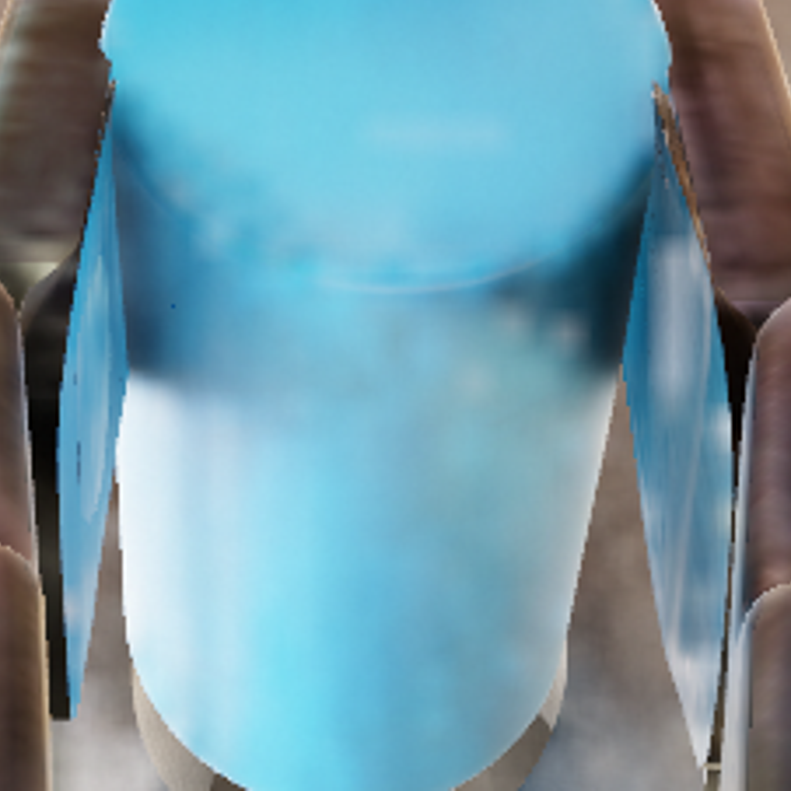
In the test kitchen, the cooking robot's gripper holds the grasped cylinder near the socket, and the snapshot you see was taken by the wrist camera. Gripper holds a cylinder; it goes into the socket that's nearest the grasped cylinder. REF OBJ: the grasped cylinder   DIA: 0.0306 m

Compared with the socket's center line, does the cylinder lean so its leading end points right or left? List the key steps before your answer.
Leading end at [345, 608]
50 mm back along its center line: [383, 157]
If it were straight, that would be at [251, 217]
The difference has a component of 143.4 px right
At about 18.18 px/mm, that's 143.4 / 18.18 = 7.9 mm
Its back end leans asin(7.9 / 50) = 9° that way, so its leading end points left
Final answer: left

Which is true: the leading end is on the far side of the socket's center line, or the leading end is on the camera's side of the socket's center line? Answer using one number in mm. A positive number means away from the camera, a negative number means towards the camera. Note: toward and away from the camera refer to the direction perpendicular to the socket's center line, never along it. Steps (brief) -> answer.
Leading end at [345, 608], socket at [348, 654]
Gap along the axis ≈ 12.1 mm
Pushed straight in, it lands at [362, 679]
Its miss has a component of 27.0 px towards the camera
Scale that way ≈ 12.91 px/mm
Offset = 27.0 / 12.91 = 2.1 mm
Final answer: -2.1

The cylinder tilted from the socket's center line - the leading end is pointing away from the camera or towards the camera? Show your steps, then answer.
Leading end at [345, 608]
50 mm back along its center line: [383, 157]
If it were straight, that would be at [251, 217]
The difference has a component of 34.4 px away from the camera
At about 15.12 px/mm, that's 34.4 / 15.12 = 2.3 mm
Its back end leans asin(2.3 / 50) = 3° that way, so its leading end points towards the camera
Final answer: towards
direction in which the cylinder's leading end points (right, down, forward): [-0.02, 0.69, 0.73]
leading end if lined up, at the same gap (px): [330, 583]
